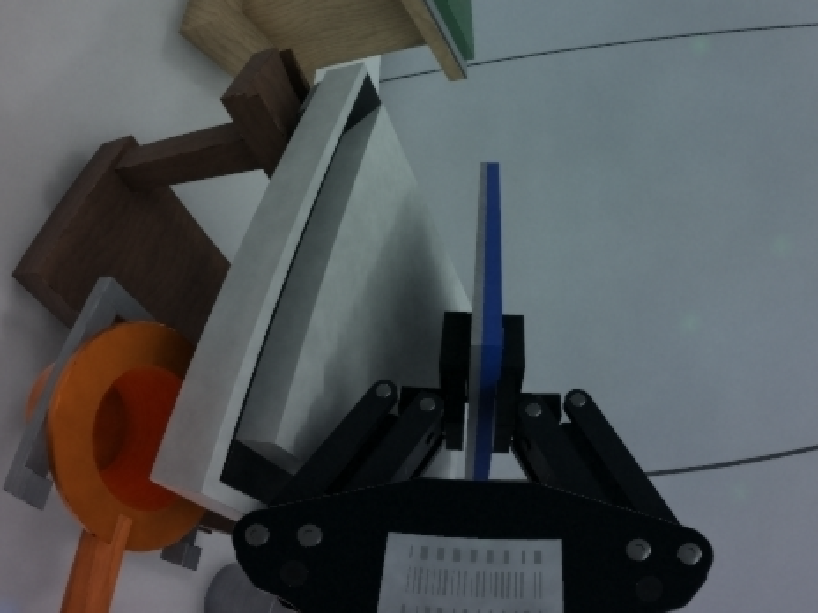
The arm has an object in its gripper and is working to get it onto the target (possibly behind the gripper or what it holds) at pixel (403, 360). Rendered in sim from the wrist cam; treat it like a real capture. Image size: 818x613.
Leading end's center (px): [471, 356]
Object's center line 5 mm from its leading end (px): [486, 357]
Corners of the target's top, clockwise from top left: [365, 59], [473, 308], [443, 585], [201, 495]
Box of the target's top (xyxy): [201, 59, 473, 585]
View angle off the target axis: 68.3 deg
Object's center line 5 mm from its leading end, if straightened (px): [485, 355]
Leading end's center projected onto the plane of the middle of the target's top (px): [416, 358]
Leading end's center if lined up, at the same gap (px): [462, 358]
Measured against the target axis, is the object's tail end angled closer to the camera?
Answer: No
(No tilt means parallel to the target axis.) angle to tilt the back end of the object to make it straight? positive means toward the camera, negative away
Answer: +14.2°
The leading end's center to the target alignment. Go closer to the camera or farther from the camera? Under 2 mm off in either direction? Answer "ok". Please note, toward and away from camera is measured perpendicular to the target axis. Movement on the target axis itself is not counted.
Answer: Closer
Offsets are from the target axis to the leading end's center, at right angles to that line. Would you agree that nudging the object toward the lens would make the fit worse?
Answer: No
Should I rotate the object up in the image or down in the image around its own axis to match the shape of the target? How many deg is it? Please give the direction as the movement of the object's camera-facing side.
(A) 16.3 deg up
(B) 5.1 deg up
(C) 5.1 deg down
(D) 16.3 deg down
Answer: D
